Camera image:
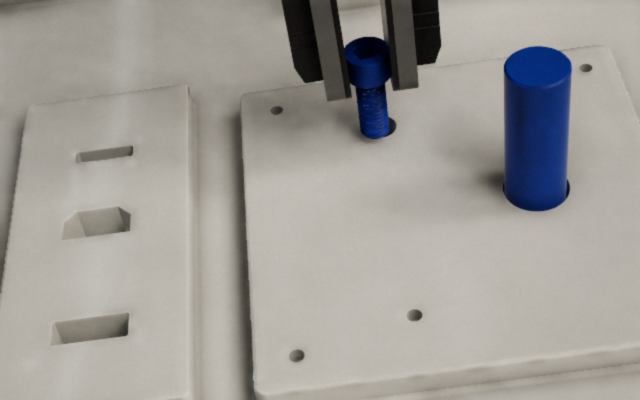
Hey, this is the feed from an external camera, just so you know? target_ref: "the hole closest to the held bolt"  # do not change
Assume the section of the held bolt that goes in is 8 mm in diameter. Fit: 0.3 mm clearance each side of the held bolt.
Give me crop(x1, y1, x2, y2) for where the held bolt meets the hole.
crop(270, 20, 440, 190)
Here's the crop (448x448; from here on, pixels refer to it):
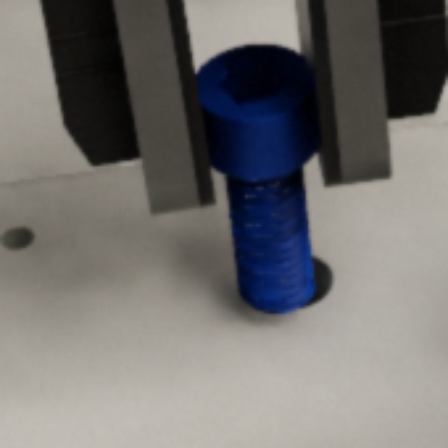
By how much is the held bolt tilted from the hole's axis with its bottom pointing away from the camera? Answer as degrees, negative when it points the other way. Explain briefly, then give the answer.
If it were straight, the held bolt would be seen about 48° from end-on
It's seen about 49° from end-on
Its upper end leans 49 - 48 = 1° away from the camera, so its bottom points toward the camera
So: -1
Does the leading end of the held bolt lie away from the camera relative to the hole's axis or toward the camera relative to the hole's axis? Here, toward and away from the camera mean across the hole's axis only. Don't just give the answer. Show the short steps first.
Bottom at [276, 290], hole at [290, 280]
Gap along the axis ≈ 1.6 mm
Pushed straight in, it lands at [278, 301]
Its miss has a component of 19.6 px toward the camera
Scale that way ≈ 6.25 px/mm
Offset = 19.6 / 6.25 = 3.1 mm
So: Toward
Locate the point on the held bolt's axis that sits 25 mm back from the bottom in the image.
[256, 105]
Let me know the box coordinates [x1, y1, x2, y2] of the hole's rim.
[249, 253, 331, 308]
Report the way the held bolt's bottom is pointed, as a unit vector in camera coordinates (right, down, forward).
[0.11, 0.71, 0.70]
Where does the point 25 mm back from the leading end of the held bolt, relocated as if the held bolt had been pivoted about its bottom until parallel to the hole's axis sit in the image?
[257, 106]
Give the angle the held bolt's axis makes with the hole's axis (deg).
1°
